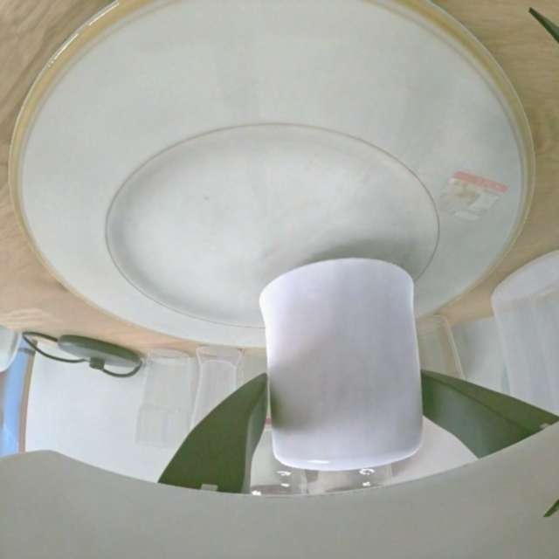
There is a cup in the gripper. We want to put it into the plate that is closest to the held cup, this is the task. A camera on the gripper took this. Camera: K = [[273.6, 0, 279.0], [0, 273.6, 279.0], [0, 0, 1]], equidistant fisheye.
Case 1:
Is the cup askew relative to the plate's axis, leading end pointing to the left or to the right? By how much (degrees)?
1 deg right

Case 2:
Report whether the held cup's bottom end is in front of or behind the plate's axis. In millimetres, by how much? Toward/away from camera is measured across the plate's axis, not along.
14 mm behind

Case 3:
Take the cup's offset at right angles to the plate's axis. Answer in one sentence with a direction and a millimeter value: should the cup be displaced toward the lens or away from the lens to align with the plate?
It should be displaced 14 mm toward the lens.

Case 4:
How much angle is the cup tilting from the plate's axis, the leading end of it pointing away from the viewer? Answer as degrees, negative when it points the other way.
1
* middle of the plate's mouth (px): [271, 289]
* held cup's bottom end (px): [337, 300]
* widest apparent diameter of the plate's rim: 488 px
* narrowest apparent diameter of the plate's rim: 339 px
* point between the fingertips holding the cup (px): [337, 386]
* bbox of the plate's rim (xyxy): [26, 5, 514, 347]
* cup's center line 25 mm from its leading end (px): [341, 344]
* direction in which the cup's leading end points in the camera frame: [-0.01, -0.87, 0.49]
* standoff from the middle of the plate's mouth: 2 mm
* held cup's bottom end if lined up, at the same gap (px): [271, 293]
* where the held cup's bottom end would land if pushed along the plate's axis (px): [336, 296]
